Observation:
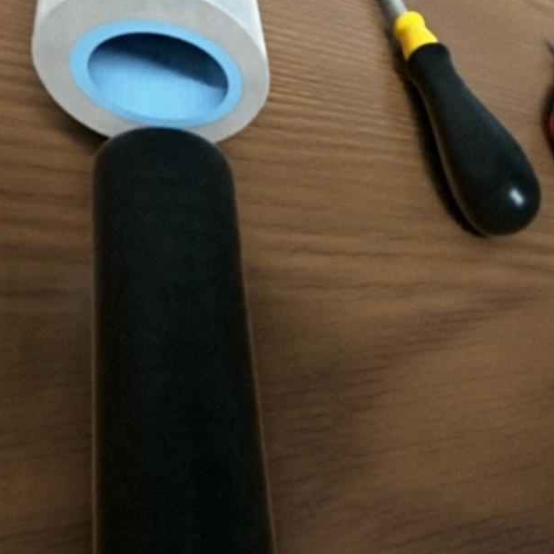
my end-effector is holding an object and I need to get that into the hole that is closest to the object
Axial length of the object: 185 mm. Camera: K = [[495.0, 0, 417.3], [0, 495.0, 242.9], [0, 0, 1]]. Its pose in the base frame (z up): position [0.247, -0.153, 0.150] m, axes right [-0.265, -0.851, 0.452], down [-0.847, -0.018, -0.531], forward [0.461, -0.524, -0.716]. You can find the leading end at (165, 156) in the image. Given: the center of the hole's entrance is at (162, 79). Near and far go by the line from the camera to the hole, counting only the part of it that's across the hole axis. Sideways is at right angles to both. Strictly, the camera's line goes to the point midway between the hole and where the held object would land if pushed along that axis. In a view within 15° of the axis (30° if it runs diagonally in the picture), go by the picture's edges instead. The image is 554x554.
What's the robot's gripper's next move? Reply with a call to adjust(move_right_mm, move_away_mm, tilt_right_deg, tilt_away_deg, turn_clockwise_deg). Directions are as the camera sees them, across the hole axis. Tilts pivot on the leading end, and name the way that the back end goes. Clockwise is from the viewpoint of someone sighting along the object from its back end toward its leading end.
adjust(-0.1, -1.1, -1, 6, 0)

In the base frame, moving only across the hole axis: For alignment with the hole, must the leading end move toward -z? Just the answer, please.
No

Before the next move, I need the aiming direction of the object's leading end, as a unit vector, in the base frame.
[1.00, 0.00, -0.10]

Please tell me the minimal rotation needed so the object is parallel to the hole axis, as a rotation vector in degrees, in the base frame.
[0, -6, 0]
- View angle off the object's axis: 43.4°
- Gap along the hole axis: 16.1 mm
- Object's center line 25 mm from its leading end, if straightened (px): (171, 297)
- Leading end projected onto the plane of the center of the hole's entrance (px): (163, 84)
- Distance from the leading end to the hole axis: 1.1 mm
